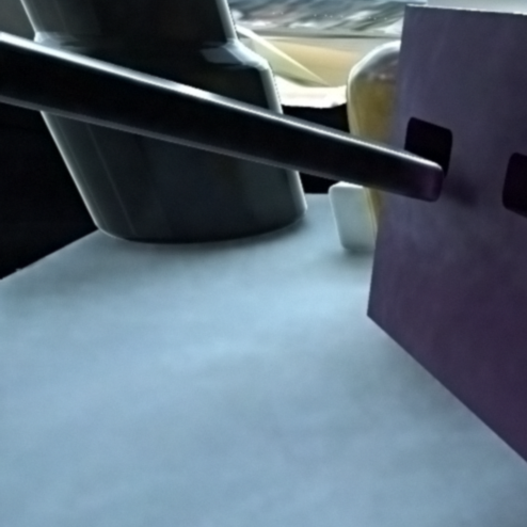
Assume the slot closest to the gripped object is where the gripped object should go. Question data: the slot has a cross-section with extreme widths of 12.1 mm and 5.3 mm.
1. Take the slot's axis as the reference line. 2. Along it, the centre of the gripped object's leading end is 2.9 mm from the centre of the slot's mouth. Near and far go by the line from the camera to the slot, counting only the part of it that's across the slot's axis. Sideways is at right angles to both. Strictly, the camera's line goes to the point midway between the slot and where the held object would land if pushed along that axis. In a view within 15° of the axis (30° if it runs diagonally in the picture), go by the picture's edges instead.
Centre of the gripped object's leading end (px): (423, 176)
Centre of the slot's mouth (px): (426, 147)
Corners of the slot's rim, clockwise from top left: (408, 115), (454, 131), (446, 181), (402, 161)
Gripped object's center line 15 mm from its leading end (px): (255, 132)
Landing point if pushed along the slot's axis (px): (449, 183)
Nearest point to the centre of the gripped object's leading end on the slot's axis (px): (401, 140)

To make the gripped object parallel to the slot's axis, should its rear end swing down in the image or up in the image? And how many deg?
1 degree down

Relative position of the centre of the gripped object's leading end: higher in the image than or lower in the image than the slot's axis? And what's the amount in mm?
3.2 mm lower

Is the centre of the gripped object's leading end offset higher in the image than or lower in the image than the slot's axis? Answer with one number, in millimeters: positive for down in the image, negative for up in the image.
3.2

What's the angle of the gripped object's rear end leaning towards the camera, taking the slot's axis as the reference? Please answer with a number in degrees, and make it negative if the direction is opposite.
0

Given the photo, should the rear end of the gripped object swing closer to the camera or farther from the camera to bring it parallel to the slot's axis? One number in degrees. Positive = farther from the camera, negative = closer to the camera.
0

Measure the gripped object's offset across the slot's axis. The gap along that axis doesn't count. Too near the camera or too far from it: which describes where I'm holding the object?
Too near the camera.

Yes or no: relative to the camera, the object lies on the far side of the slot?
No
